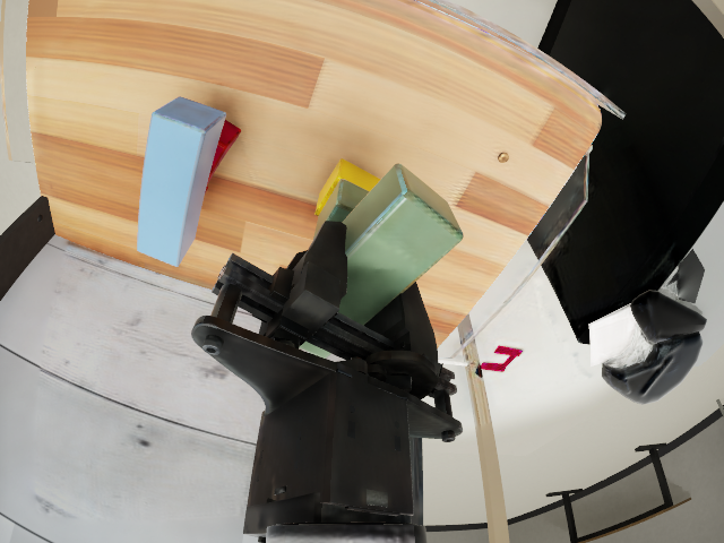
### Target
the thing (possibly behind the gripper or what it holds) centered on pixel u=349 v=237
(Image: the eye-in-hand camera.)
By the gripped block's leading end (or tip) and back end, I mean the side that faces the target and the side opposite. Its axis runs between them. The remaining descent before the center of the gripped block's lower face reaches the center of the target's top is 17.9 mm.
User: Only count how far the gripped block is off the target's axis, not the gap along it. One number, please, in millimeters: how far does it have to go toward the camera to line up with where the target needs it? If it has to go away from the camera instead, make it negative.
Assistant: -5.8 mm
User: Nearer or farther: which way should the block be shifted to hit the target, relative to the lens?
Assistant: Farther
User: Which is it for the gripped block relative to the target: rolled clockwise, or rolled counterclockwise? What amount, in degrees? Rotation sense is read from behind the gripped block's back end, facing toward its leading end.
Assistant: Clockwise, 13.5°
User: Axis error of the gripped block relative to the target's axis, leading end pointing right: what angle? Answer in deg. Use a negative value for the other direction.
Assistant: -3.2
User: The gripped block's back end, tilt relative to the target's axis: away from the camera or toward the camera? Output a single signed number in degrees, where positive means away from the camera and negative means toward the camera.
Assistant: -3.8
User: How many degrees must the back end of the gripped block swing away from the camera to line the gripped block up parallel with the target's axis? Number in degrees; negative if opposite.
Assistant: 3.8
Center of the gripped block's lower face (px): (357, 250)
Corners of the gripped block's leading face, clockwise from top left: (397, 159), (448, 202), (327, 319), (278, 293)
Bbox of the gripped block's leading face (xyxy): [278, 159, 448, 319]
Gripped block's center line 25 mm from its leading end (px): (359, 286)
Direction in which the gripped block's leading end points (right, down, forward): [-0.04, -0.61, 0.79]
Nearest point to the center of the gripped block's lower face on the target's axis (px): (347, 260)
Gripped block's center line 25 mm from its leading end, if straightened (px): (355, 289)
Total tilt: 5.0°
